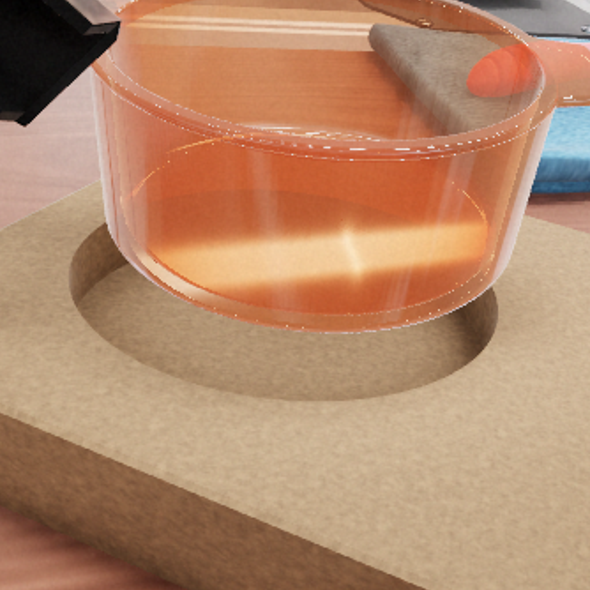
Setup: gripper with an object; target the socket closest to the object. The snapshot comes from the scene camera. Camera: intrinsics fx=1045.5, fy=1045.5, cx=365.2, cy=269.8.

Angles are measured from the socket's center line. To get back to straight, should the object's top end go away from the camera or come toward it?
Away
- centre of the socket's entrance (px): [288, 277]

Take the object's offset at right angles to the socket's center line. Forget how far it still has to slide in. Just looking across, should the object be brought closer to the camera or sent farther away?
closer
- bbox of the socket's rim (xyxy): [70, 189, 498, 401]
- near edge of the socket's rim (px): [273, 399]
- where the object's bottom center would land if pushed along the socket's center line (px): [306, 270]
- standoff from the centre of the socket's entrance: 11.5 mm
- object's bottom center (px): [312, 221]
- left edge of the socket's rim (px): [74, 253]

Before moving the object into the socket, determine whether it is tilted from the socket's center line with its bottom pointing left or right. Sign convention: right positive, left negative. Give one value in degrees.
+1
